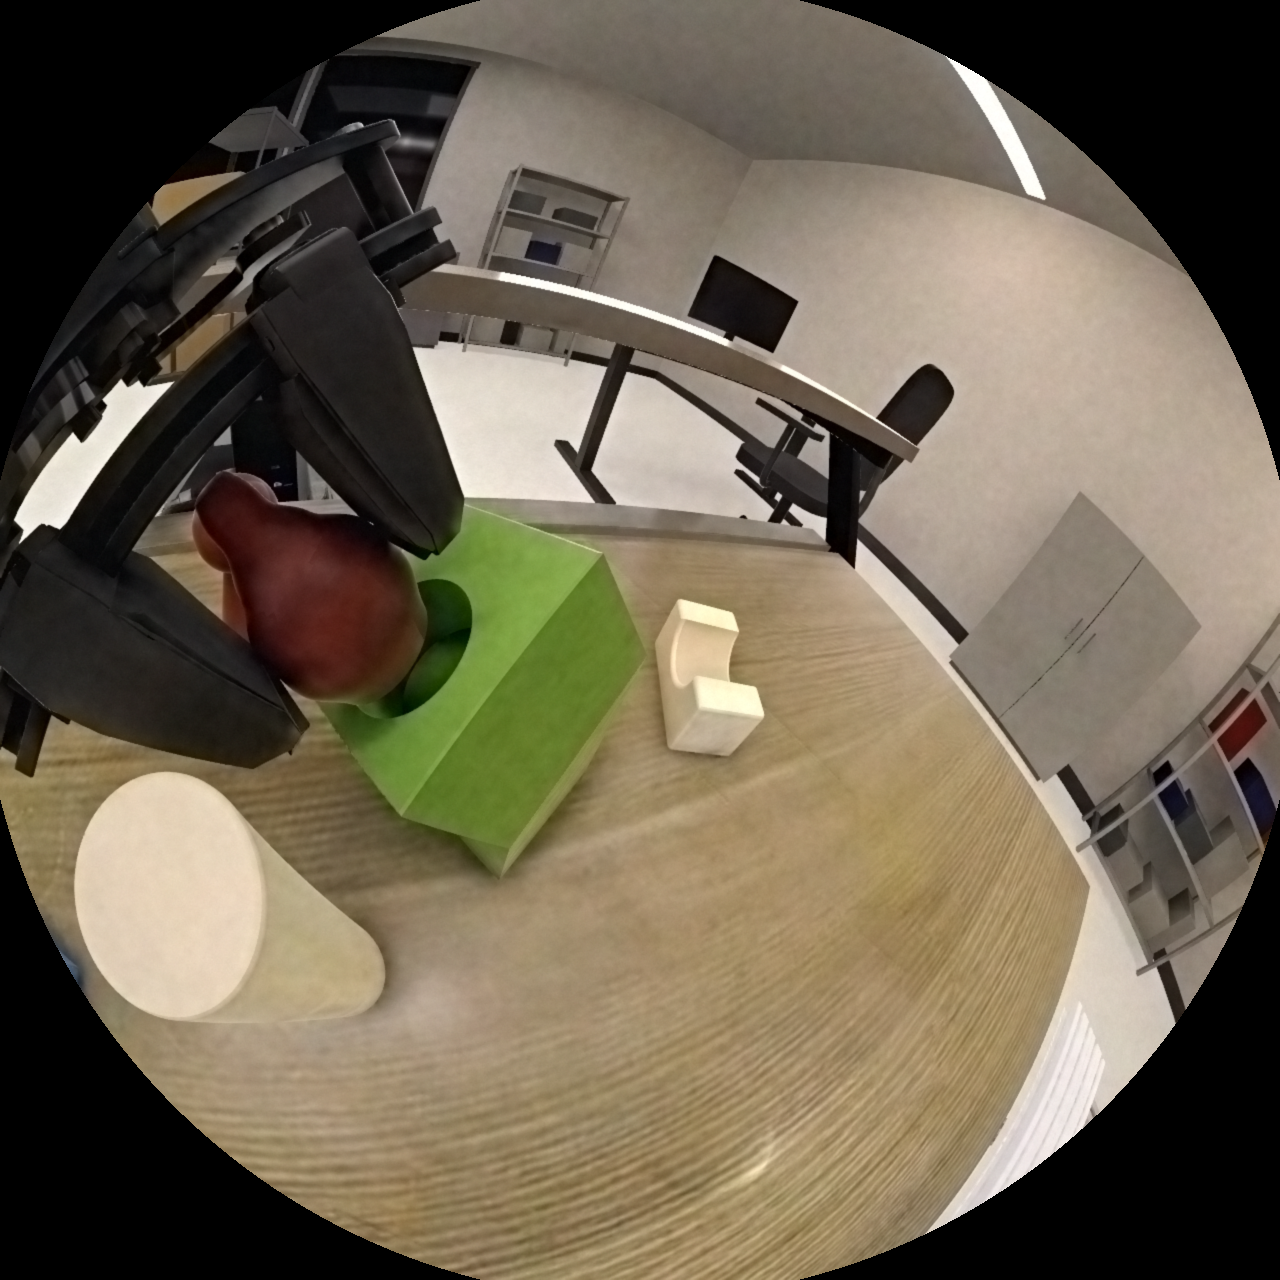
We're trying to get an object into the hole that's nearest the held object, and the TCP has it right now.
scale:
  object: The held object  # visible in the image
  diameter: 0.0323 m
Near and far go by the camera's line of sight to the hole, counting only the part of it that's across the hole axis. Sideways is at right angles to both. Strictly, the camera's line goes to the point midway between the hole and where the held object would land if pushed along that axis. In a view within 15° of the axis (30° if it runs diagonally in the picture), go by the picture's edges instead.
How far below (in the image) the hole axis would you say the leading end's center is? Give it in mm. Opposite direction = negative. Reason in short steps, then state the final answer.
Leading end at [377, 646], hole at [405, 643]
Gap along the axis ≈ 5.4 mm
Pushed straight in, it lands at [393, 659]
Its miss has a component of 19.3 px toward the bottom of the picture
Scale that way ≈ 4.82 px/mm
Offset = 19.3 / 4.82 = 4.0 mm
So: 4.0

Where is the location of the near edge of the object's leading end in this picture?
[408, 673]

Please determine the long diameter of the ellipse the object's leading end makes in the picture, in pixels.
131 px

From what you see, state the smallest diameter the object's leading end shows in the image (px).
74 px
